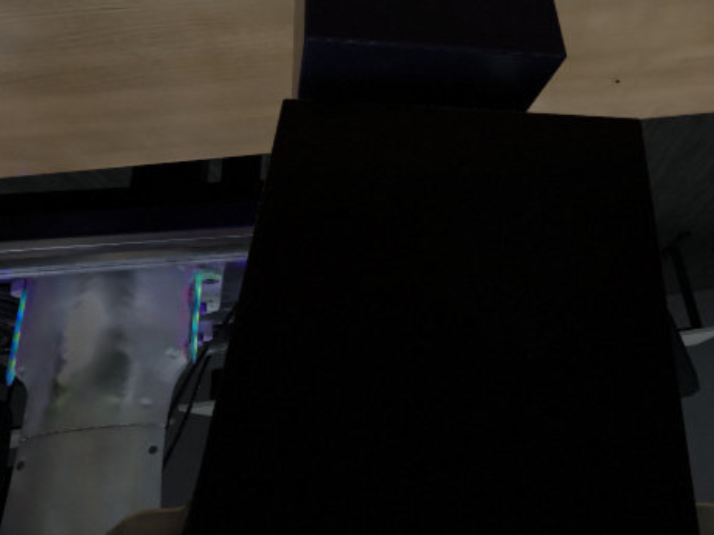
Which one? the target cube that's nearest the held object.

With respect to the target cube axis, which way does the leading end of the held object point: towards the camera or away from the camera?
away
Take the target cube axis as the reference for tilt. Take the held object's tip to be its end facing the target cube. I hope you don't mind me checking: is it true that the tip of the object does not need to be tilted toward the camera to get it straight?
No
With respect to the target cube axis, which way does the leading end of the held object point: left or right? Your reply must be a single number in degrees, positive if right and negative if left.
+7.7
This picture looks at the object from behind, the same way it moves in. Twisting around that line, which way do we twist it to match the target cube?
Clockwise.
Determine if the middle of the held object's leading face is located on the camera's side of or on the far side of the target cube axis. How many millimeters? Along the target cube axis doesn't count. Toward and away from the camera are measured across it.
far side, 16 mm
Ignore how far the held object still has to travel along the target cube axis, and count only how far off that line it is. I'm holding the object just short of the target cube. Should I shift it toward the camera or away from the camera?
I should shift it toward the camera.
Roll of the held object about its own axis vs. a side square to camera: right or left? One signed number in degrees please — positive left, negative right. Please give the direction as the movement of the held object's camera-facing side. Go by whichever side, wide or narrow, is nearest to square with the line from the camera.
-2.7
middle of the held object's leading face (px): [456, 181]
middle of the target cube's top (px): [417, 114]
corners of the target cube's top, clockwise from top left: [302, 36], [570, 56], [490, 163], [288, 162]
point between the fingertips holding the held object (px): [449, 323]
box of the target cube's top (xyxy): [288, 36, 570, 163]
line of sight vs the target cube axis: 61.9°
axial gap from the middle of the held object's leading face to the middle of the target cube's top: 10 mm
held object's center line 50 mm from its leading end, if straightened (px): [483, 429]
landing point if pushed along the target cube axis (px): [452, 141]
